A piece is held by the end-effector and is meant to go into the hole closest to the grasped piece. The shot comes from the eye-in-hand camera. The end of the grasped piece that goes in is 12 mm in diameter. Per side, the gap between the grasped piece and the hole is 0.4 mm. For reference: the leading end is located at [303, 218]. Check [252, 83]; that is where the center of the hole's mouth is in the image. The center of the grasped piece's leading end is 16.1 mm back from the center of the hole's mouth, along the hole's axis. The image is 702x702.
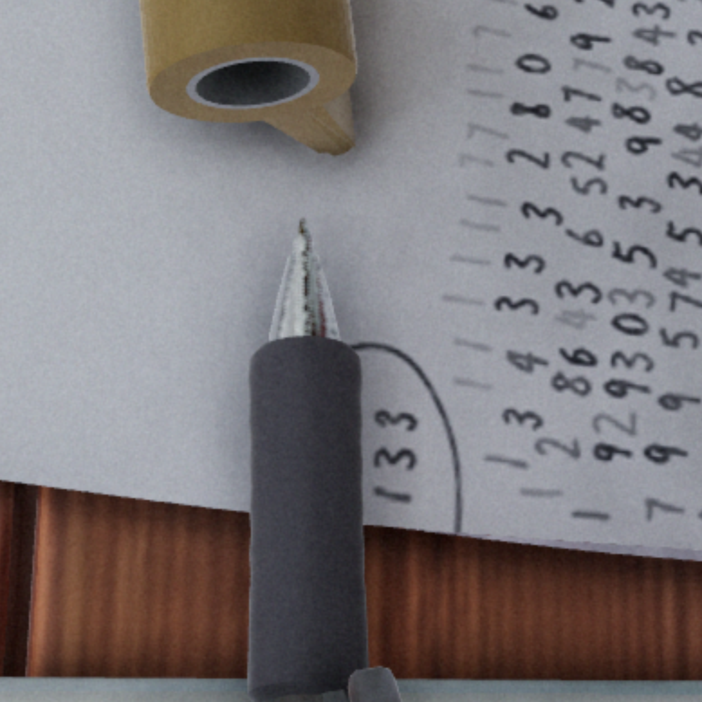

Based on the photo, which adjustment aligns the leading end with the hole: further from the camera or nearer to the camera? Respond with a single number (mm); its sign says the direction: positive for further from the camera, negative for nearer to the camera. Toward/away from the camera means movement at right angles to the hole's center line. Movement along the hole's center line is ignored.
0

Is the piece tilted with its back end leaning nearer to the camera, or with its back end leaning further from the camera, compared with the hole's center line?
nearer

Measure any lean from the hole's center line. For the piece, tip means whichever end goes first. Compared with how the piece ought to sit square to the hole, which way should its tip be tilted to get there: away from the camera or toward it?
Toward it

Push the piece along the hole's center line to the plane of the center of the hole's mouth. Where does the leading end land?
[288, 79]

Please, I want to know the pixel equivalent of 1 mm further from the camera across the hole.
3.4

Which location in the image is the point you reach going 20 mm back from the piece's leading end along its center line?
[304, 389]

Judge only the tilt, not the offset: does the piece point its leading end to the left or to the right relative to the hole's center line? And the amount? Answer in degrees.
5.1 degrees right

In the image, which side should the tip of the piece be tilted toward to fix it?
Left

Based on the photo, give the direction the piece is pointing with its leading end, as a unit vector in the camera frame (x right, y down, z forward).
[-0.01, -0.92, 0.40]

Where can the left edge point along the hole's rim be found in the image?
[195, 90]
